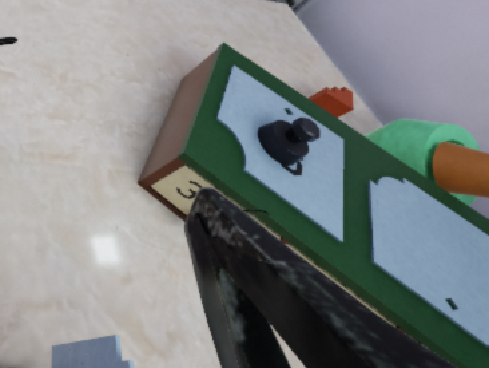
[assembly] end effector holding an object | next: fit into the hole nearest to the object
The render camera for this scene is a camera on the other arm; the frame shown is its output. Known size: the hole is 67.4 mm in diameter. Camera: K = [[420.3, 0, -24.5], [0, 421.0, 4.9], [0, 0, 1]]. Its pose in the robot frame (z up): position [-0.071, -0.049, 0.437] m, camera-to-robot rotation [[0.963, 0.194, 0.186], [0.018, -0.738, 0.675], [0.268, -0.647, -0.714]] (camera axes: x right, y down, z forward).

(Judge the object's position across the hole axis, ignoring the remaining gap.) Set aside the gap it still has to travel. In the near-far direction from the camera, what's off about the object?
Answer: It's too near the camera.
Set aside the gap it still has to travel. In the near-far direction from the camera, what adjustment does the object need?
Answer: Move it farther from the camera.
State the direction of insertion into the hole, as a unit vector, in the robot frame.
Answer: [0.00, 0.57, -0.82]
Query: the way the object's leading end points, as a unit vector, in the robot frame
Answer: [-0.14, 0.56, -0.82]
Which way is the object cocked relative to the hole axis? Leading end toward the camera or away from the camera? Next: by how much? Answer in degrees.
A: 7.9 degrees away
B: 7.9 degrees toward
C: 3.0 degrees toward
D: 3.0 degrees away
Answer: B
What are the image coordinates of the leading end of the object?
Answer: (446, 166)
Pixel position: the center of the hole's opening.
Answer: (454, 166)
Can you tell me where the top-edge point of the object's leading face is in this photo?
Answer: (446, 141)
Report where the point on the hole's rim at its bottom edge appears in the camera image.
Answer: (454, 192)
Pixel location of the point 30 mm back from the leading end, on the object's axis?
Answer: (480, 173)
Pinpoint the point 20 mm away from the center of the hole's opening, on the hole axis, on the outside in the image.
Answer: (475, 170)
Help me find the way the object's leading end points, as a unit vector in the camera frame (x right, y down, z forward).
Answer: [-0.34, 0.09, 0.94]
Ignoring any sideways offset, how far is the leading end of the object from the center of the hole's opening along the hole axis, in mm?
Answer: 4.6 mm
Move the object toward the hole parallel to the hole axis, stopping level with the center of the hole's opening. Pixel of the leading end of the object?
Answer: (441, 165)
